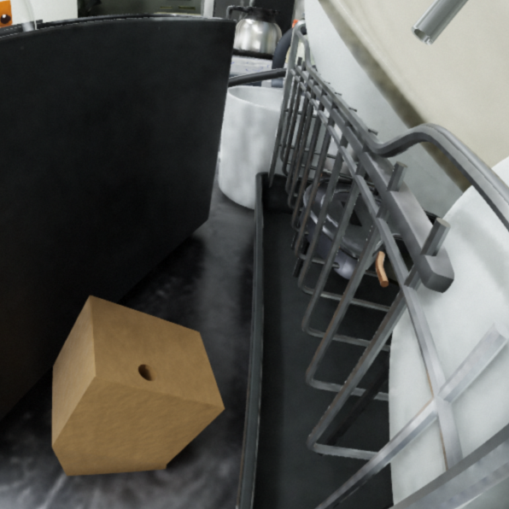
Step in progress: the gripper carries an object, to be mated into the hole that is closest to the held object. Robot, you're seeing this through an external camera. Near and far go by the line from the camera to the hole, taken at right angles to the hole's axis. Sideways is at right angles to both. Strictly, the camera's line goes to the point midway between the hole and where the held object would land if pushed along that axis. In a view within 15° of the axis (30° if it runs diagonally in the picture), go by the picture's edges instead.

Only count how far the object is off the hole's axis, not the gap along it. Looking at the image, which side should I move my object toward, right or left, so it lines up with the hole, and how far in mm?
Left, 2.0 mm
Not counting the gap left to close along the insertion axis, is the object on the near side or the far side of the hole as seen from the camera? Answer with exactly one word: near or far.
far
